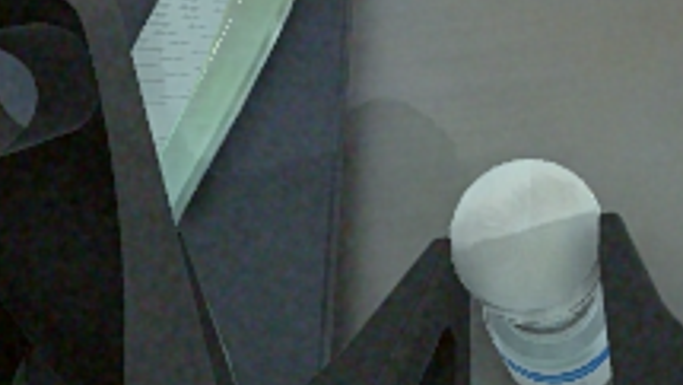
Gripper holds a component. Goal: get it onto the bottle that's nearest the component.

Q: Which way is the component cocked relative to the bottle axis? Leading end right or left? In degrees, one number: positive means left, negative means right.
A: -4
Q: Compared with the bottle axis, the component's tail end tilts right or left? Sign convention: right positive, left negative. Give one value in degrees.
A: -4
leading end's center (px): (535, 248)
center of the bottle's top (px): (545, 282)
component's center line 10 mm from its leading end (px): (526, 234)
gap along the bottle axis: 17 mm
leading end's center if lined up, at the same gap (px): (534, 249)
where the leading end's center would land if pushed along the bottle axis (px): (545, 280)
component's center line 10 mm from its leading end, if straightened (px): (527, 225)
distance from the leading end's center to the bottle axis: 0 mm
